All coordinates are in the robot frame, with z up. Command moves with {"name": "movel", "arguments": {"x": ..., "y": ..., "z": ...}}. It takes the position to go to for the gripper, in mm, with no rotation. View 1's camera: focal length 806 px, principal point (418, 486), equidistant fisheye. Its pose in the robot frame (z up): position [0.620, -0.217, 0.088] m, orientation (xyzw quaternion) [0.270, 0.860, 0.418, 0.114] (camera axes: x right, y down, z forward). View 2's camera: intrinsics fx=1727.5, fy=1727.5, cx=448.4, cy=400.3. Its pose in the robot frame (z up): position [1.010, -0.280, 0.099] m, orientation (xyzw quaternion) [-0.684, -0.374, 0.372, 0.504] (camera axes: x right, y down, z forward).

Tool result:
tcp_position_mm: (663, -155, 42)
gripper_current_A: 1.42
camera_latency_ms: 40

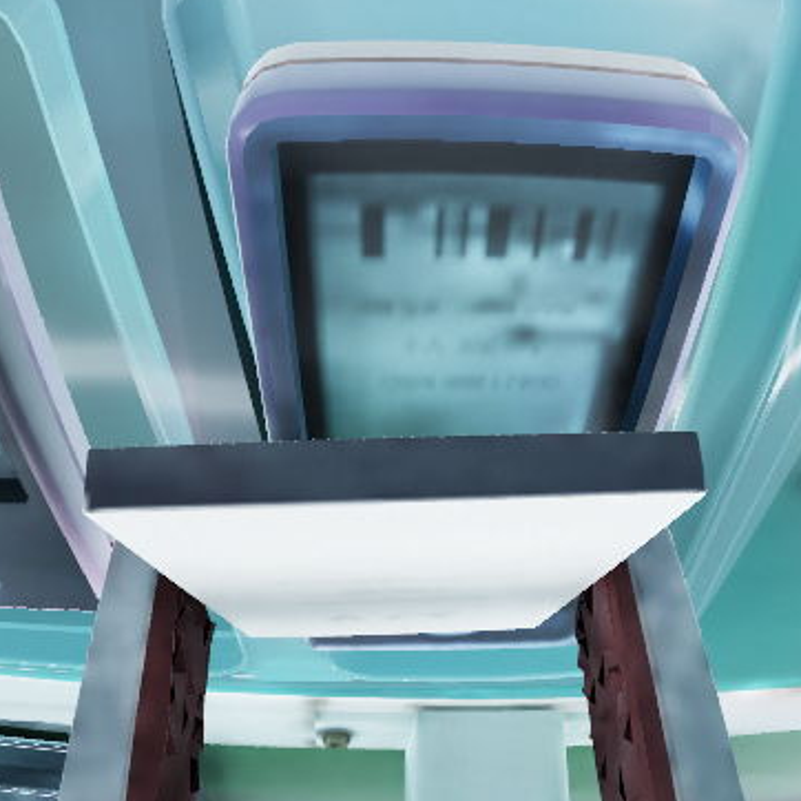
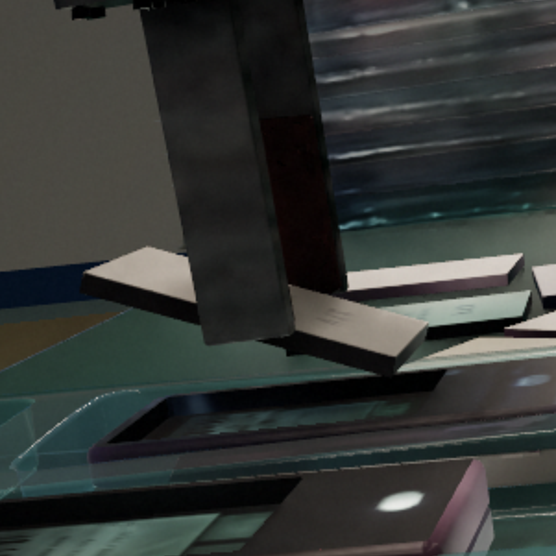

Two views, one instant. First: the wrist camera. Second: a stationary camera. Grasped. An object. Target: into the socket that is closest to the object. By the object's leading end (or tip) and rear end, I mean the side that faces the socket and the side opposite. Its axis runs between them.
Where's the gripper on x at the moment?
663 mm
